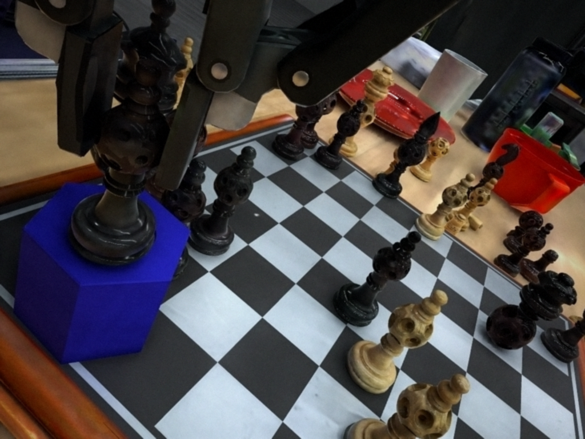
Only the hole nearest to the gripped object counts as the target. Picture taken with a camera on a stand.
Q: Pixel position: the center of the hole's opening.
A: (116, 228)

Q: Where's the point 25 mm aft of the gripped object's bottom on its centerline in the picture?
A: (125, 183)

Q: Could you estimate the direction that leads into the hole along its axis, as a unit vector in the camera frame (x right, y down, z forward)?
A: [-0.43, 0.72, 0.54]

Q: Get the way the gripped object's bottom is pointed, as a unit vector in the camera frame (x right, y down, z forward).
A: [-0.39, 0.70, 0.60]

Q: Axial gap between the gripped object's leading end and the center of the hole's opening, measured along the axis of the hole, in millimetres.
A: 5 mm

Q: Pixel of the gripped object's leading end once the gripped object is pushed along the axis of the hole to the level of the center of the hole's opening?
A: (112, 244)

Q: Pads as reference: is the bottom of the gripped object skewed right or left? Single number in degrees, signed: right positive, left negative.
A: 1

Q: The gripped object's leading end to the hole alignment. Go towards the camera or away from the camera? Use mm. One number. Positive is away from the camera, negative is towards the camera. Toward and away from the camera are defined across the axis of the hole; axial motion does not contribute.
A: 9

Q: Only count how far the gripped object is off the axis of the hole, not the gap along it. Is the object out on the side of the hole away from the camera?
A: No

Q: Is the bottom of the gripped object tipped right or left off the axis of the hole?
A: Right

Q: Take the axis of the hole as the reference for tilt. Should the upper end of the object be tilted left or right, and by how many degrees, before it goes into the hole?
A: Right, 3 degrees

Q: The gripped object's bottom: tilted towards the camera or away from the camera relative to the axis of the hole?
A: Away
